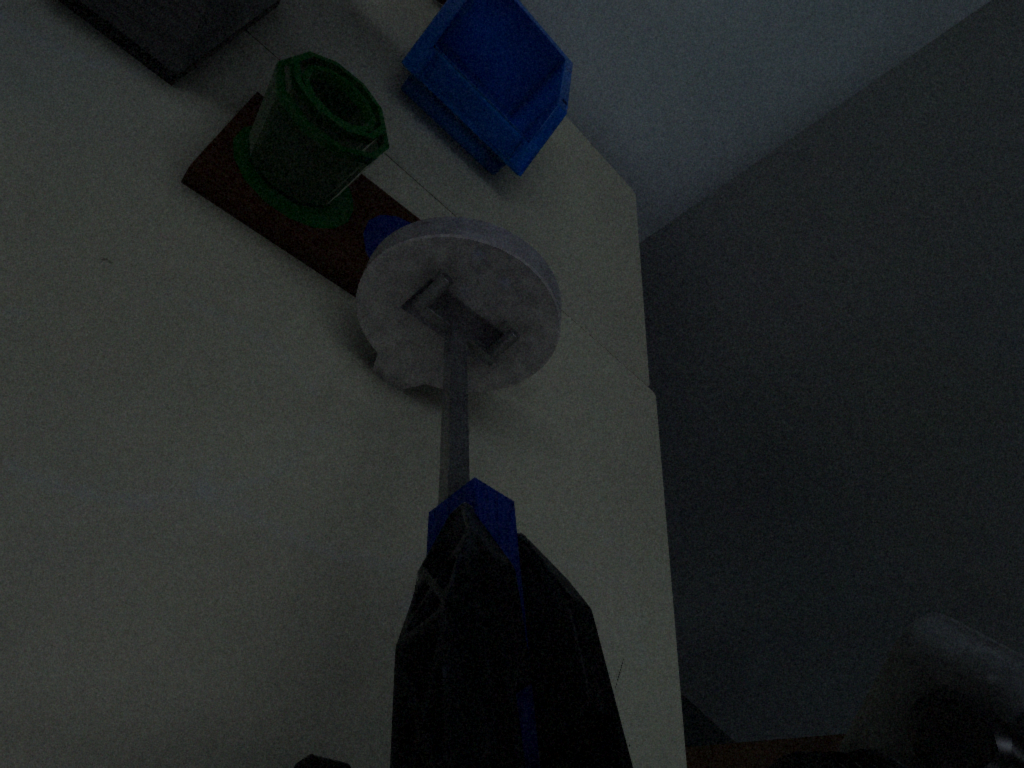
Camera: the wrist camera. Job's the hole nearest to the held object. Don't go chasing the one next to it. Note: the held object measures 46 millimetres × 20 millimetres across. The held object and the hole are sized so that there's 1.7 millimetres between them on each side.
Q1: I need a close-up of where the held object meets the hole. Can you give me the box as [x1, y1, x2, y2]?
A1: [270, 110, 730, 570]
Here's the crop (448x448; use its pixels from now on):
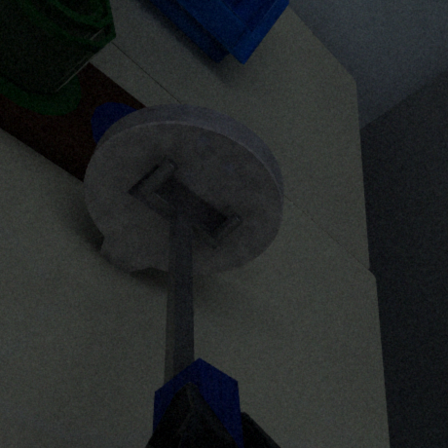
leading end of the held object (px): [192, 202]
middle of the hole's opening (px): [183, 208]
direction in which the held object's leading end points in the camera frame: [-0.07, -0.61, 0.79]
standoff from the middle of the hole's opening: 5.6 mm
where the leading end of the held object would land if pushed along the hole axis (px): [193, 194]
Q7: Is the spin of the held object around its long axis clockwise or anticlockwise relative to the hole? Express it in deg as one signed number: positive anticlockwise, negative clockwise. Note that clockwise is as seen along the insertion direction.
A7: -1
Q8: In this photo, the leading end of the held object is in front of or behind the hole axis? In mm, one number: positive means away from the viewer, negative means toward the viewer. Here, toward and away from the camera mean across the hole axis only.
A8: -10.3
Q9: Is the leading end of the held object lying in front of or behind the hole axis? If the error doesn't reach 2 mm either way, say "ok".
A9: in front
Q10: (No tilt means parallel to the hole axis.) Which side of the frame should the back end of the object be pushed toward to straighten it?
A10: Left
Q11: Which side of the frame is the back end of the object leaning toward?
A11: Right
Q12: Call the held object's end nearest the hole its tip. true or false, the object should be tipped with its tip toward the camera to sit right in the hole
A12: true
